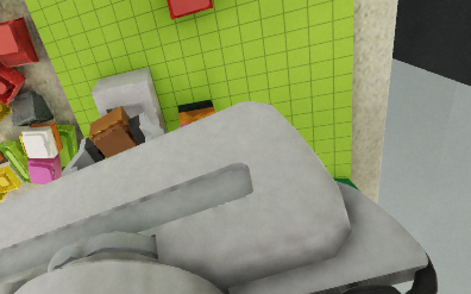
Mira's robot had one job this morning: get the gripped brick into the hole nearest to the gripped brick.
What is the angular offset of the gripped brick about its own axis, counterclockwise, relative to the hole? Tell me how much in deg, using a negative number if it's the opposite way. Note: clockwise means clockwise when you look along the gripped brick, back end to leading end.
16
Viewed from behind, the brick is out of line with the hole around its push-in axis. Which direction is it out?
Counterclockwise
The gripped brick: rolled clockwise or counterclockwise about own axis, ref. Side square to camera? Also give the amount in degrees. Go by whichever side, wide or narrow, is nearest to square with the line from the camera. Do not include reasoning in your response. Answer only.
counterclockwise, 33°
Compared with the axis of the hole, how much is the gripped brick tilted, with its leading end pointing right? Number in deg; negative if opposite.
-11
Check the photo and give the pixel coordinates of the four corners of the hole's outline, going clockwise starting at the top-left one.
(105,109), (141,102), (151,133), (117,139)
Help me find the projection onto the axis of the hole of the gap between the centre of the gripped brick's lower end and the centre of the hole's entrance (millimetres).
13.5 mm
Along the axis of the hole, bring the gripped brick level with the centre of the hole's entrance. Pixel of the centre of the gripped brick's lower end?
(118,119)
